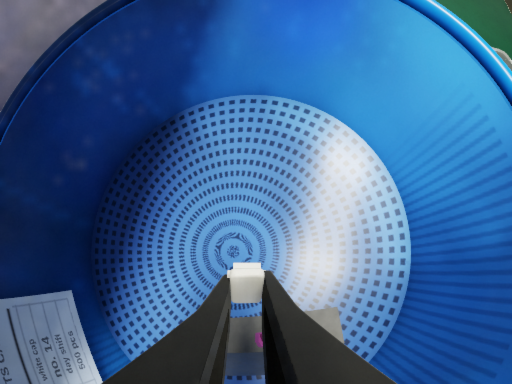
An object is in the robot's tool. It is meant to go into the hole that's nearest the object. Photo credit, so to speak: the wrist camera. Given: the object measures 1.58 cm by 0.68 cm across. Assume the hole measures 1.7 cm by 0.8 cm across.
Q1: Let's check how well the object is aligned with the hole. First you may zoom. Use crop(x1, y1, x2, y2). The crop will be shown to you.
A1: crop(200, 230, 330, 360)
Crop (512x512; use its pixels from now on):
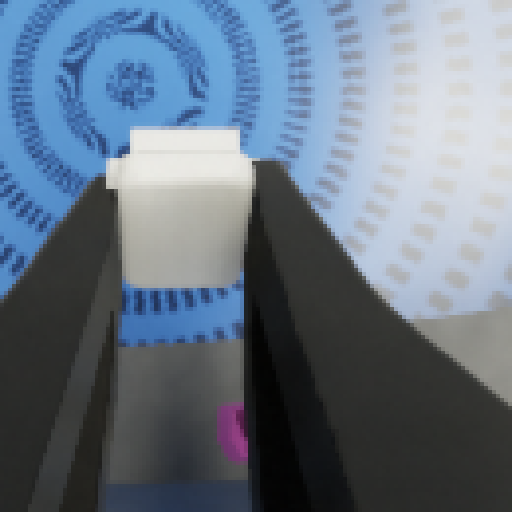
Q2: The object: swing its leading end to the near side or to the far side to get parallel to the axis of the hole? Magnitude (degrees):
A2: Near side, 13°
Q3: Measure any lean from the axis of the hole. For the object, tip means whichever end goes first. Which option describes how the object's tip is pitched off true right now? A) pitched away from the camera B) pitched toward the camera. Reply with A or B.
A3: A
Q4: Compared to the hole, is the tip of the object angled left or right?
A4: Left.
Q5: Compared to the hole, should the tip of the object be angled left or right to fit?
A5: Right.
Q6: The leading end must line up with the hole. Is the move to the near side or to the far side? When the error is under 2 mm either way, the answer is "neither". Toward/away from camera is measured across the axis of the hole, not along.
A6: Near side
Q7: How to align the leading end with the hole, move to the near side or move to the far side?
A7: Near side
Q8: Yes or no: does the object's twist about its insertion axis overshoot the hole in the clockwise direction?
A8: No
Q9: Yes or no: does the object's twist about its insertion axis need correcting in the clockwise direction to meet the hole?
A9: Yes
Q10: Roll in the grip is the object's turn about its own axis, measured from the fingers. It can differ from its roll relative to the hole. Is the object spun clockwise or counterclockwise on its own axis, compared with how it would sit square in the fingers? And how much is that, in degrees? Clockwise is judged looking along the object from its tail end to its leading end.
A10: Counterclockwise, 2°
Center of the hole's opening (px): x=291, y=428
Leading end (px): x=181, y=266
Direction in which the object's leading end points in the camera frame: [-0.05, 0.78, 0.62]
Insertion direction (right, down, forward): [0.20, 0.85, 0.49]
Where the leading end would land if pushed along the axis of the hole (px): x=238, y=408
